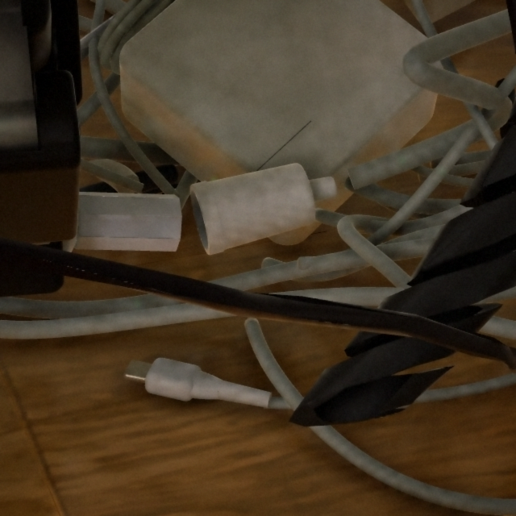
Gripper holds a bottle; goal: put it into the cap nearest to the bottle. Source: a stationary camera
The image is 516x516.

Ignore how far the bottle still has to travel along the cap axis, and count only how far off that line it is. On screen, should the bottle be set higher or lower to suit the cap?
lower
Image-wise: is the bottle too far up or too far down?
Too far up
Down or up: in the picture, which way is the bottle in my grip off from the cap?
up
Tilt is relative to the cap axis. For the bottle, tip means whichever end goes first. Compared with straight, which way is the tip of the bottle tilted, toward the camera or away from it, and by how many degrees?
Away from the camera, 7°
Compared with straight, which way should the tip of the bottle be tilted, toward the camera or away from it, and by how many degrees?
Toward the camera, 7°
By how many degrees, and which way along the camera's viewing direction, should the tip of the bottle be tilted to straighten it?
7° toward the camera
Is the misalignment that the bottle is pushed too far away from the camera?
No
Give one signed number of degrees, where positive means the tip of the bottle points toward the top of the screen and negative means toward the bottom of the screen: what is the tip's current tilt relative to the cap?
-15
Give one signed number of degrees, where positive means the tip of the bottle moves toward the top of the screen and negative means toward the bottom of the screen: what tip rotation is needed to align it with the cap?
15
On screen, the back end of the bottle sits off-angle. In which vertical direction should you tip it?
Down
